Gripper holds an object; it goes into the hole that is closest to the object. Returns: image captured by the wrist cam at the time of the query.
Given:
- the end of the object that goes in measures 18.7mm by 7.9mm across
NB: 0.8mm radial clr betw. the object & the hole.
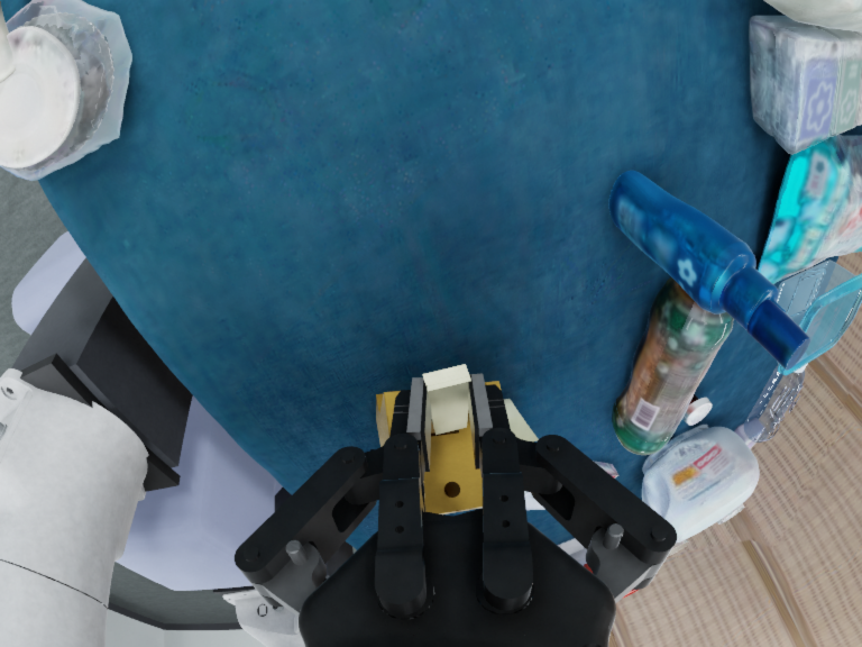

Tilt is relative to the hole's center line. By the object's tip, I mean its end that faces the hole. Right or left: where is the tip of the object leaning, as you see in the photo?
right
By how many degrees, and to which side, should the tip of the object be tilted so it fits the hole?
13° to the left
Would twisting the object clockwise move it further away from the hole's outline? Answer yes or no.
No
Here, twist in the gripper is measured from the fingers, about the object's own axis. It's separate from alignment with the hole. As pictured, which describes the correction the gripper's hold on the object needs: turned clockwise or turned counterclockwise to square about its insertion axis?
It needs to be turned clockwise.
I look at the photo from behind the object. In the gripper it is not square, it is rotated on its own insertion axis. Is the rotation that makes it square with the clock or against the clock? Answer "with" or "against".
with
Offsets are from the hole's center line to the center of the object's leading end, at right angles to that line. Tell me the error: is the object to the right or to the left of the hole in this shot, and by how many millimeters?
To the right, 3.8 millimeters
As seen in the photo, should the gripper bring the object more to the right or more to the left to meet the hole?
It should bring it more to the left.
